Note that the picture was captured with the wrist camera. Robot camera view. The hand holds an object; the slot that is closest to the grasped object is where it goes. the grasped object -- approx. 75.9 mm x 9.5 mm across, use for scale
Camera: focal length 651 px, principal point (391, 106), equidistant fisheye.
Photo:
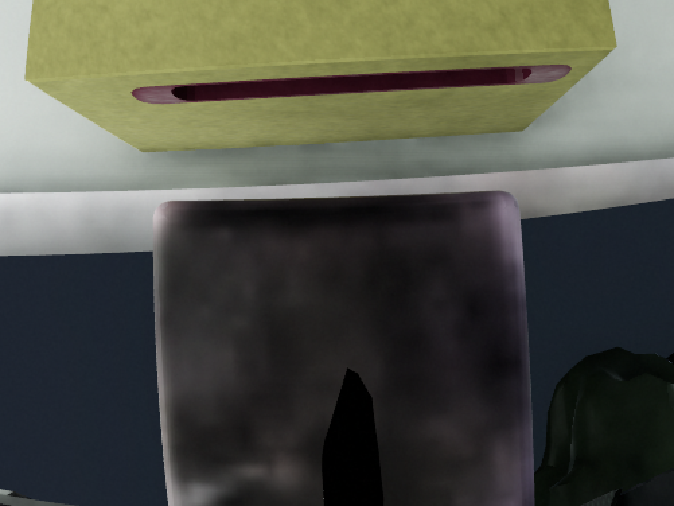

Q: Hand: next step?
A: Move the object 4.9 mm to the right. Then push it straight in.
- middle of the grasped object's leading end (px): (334, 197)
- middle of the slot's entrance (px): (351, 84)

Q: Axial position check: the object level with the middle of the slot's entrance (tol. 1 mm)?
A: no
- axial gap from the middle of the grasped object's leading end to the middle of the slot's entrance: 23.8 mm
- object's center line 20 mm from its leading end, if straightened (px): (340, 295)
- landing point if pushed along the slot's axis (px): (329, 85)
